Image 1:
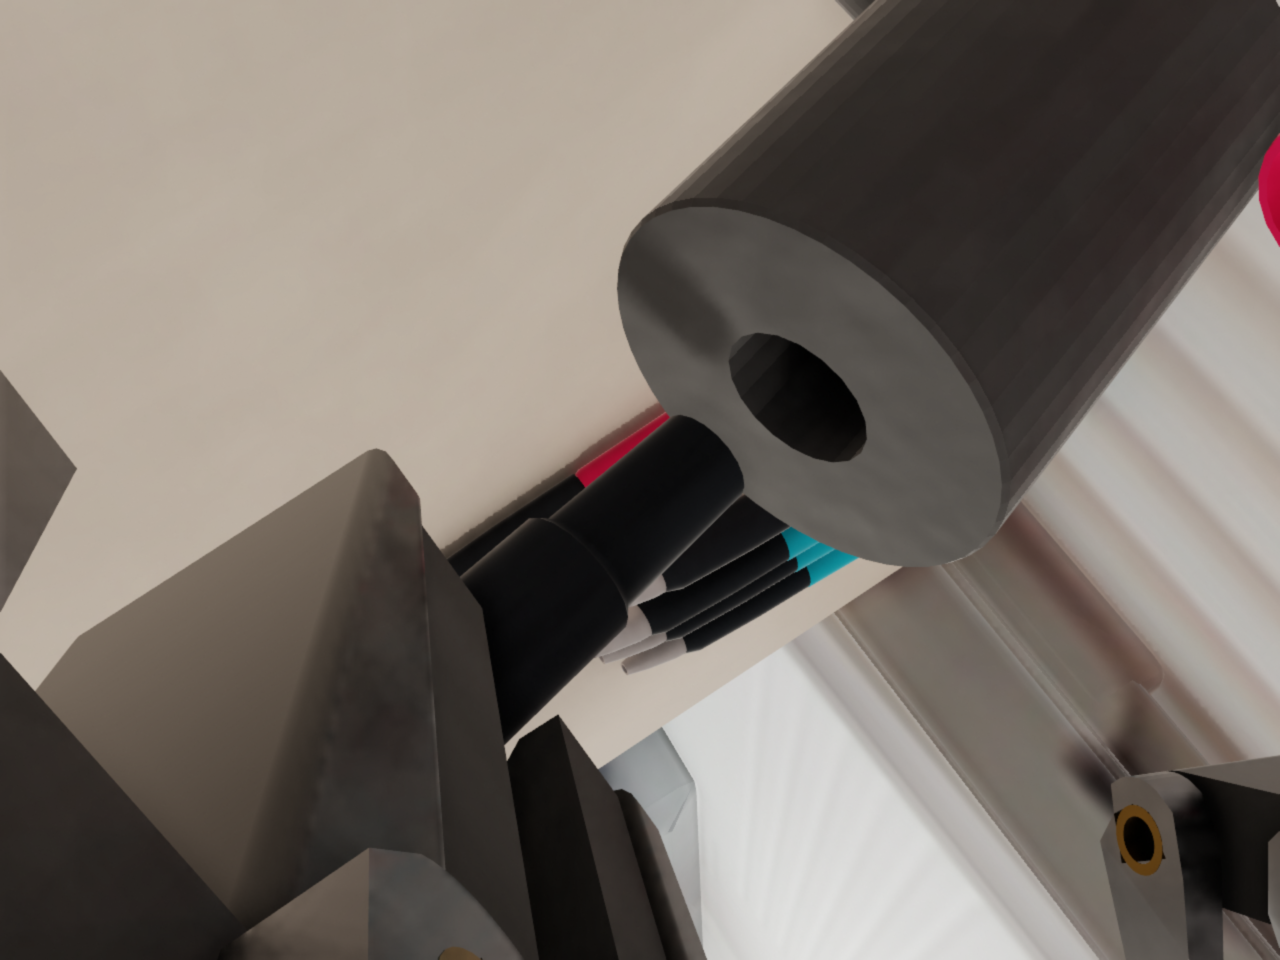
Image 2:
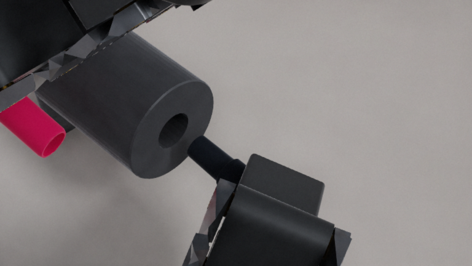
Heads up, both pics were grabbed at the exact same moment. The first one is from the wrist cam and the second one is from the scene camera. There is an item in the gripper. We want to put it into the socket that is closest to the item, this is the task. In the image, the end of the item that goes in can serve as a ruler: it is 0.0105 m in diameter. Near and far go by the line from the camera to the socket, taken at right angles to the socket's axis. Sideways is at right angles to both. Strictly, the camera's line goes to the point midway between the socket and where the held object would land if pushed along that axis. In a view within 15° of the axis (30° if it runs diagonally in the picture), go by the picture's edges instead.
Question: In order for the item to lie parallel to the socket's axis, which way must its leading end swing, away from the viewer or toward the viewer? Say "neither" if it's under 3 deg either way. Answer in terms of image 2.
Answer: away

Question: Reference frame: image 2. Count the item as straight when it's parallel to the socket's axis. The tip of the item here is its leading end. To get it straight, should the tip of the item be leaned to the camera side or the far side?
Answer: Lean it 4° to the far side.

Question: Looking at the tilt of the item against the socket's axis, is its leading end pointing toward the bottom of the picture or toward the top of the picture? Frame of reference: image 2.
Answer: up

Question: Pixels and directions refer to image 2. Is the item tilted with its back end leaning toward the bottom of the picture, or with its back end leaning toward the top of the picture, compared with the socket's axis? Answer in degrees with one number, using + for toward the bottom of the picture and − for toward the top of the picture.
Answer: 3

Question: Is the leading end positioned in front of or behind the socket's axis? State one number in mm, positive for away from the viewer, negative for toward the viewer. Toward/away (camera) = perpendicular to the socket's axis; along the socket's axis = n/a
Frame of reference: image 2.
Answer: 2.8

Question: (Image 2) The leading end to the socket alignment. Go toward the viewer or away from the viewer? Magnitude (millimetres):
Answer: 2.8 mm toward
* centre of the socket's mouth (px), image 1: [796, 399]
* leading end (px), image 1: [703, 457]
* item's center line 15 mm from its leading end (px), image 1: [564, 583]
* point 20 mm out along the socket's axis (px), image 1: [633, 579]
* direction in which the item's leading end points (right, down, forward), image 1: [0.68, -0.60, 0.43]
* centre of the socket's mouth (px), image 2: [173, 130]
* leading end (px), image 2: [196, 145]
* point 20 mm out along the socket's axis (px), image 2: [219, 165]
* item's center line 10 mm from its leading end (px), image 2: [219, 164]
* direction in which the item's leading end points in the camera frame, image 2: [-0.71, -0.57, 0.41]
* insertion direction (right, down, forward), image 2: [-0.72, -0.52, 0.47]
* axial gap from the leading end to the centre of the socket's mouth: 8.1 mm
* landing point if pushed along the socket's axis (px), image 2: [178, 132]
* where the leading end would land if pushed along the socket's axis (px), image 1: [766, 389]
